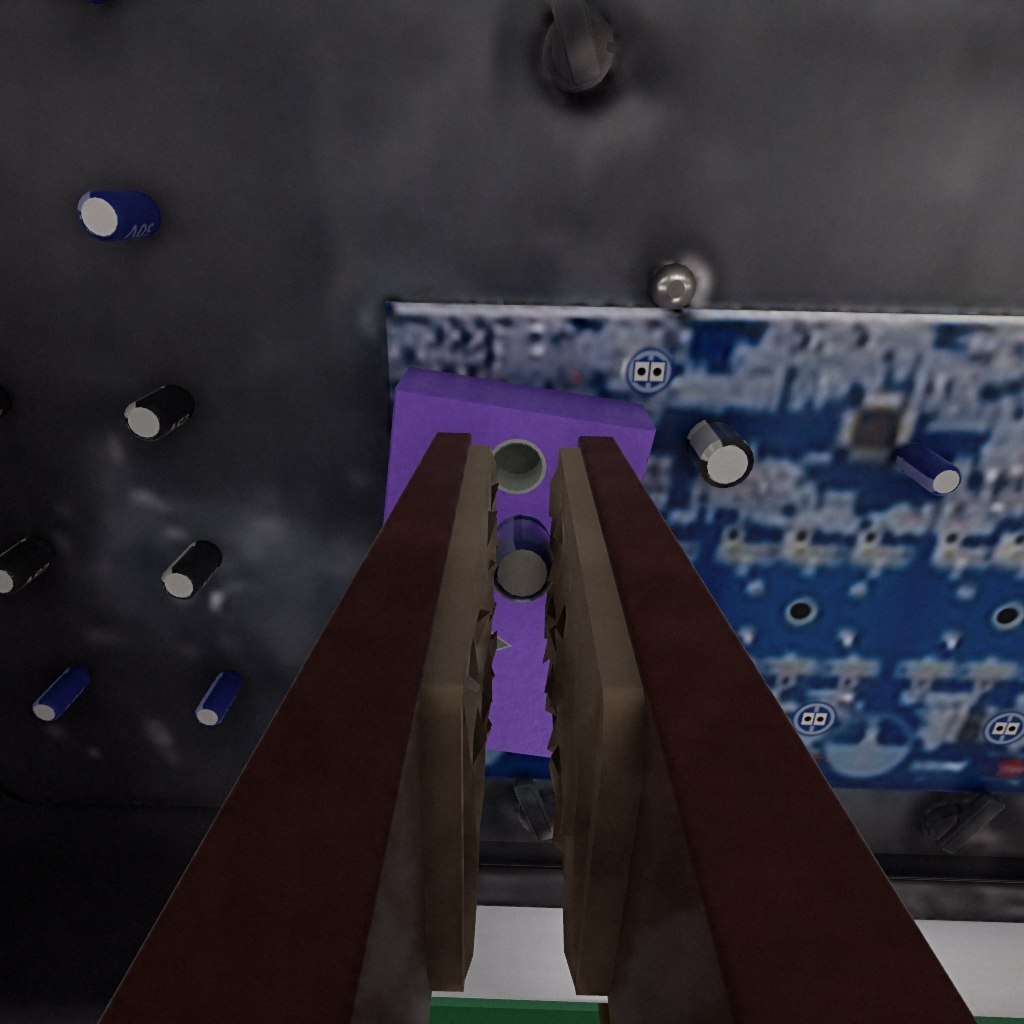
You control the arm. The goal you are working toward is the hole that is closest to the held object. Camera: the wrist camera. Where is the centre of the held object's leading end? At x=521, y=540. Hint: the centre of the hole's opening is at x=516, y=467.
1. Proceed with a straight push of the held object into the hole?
Not yet. Tilt the held object's rear end 11° away from the camera, pivoting on its leading end. Move the held object 0.8 mm left and 1.7 mm away from the camera. Then push it straight in.

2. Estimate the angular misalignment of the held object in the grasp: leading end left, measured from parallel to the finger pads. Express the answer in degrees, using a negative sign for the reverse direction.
0
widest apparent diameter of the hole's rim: 52 px
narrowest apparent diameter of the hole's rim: 48 px
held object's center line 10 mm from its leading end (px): x=522, y=570
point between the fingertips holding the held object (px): x=521, y=544
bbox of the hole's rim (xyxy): [491, 442, 542, 490]
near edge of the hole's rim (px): x=517, y=442
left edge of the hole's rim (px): x=490, y=466
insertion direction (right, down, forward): [0.02, -0.42, 0.91]
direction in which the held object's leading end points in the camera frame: [0.00, -0.24, 0.97]
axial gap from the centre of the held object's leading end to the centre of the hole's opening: 26.4 mm
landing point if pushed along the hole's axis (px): x=522, y=456
